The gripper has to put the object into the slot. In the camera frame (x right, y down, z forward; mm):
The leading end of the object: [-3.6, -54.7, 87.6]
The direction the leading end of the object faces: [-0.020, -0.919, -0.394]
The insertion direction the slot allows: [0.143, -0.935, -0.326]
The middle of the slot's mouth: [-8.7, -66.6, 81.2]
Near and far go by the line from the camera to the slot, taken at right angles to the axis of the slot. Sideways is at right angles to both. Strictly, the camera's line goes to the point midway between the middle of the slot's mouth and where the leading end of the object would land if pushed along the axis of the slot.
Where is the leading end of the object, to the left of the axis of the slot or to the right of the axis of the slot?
Right

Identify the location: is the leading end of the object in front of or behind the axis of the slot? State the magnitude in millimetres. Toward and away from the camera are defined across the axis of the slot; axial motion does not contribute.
1.4 mm behind

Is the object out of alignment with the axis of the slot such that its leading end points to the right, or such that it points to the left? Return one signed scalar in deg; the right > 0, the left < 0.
-10

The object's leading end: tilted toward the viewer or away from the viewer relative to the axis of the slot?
Toward
